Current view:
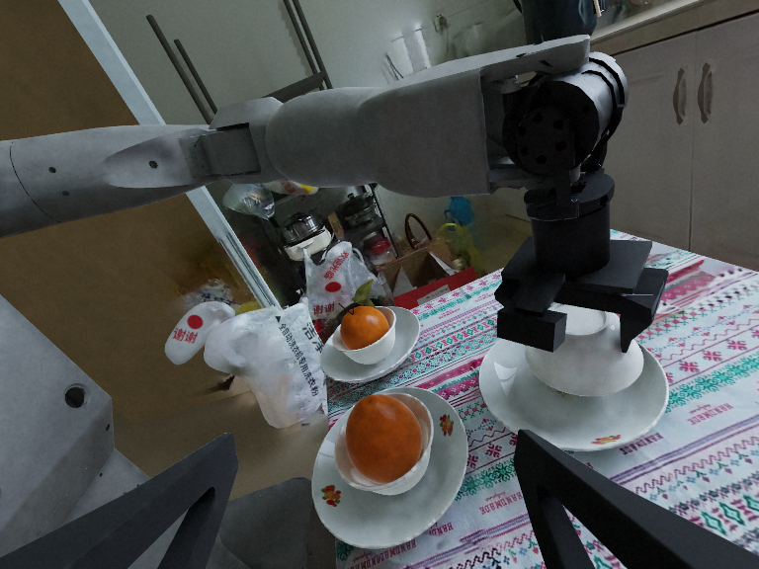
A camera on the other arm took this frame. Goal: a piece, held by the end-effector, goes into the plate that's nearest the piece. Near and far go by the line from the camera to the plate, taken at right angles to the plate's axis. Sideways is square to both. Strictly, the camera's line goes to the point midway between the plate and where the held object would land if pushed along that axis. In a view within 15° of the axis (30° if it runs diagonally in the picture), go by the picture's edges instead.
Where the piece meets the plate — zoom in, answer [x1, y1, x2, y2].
[330, 120, 740, 530]
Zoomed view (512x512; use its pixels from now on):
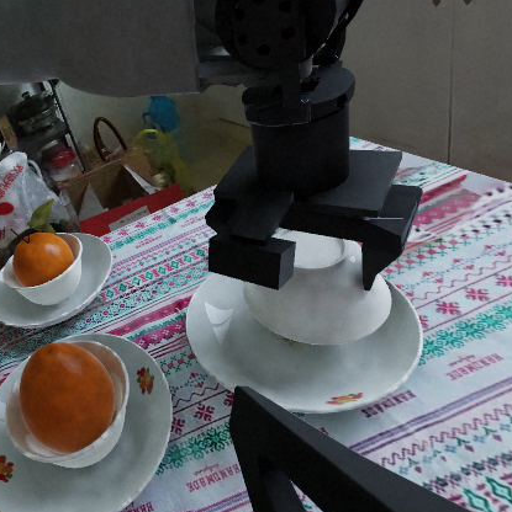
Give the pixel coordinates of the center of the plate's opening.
[288, 315]
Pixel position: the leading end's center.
[311, 292]
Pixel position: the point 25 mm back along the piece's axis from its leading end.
[310, 272]
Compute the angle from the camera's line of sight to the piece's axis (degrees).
41.7 degrees
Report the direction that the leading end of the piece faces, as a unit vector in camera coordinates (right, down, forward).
[0.35, 0.79, 0.51]
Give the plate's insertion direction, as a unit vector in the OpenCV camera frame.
[0.36, 0.82, 0.44]
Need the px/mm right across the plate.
1.3
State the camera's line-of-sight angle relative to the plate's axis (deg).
42.7 degrees
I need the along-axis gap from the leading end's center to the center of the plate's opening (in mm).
6.0 mm
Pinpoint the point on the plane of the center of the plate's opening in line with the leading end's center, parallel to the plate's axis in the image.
[312, 296]
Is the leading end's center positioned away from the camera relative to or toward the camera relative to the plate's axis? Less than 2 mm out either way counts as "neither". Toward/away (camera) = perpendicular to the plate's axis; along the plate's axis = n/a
away
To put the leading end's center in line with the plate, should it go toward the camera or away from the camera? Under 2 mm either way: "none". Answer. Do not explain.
toward
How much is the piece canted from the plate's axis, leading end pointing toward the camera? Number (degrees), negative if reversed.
-3.8
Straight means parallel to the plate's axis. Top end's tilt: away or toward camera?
toward
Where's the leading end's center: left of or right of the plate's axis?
right
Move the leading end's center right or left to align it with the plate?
left
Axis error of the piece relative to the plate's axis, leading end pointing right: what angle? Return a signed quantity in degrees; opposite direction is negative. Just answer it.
-2.4
